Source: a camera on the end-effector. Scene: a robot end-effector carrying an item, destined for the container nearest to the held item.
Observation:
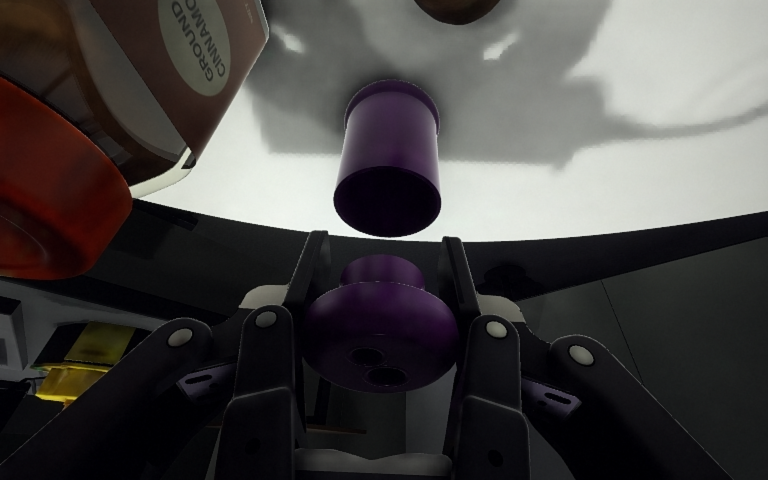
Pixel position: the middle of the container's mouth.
(387, 207)
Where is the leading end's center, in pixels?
(382, 283)
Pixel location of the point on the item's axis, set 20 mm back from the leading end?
(380, 336)
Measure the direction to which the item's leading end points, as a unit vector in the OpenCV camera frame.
[0.03, -0.68, 0.74]
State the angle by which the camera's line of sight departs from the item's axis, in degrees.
51
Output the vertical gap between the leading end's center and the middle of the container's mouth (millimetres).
32.0
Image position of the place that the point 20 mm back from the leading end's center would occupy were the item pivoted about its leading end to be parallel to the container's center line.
(378, 342)
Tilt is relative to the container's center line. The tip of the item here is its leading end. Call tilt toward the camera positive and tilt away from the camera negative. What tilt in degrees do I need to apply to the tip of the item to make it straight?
+13°
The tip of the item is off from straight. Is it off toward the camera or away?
away
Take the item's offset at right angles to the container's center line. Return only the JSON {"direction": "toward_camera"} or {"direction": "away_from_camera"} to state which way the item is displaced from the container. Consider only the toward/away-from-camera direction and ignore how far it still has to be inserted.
{"direction": "away_from_camera"}
